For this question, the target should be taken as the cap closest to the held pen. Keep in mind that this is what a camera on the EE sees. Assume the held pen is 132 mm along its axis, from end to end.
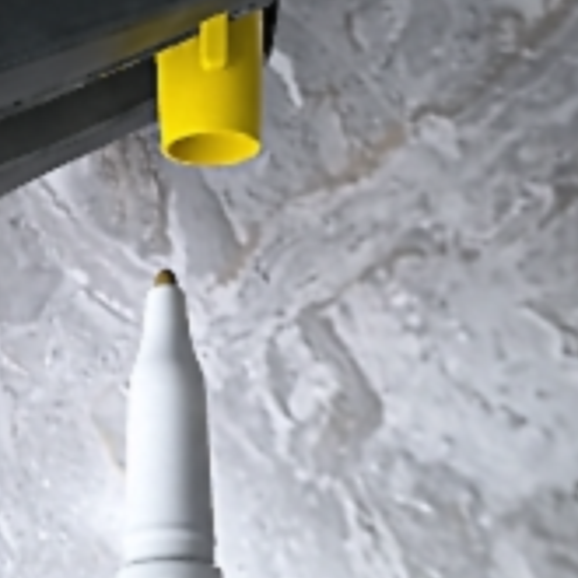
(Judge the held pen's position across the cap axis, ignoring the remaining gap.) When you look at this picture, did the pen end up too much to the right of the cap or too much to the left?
left
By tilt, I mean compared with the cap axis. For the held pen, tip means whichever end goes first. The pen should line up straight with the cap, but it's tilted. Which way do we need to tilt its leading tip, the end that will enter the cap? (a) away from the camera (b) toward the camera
b
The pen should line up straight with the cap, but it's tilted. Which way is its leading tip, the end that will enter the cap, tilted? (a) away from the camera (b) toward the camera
a
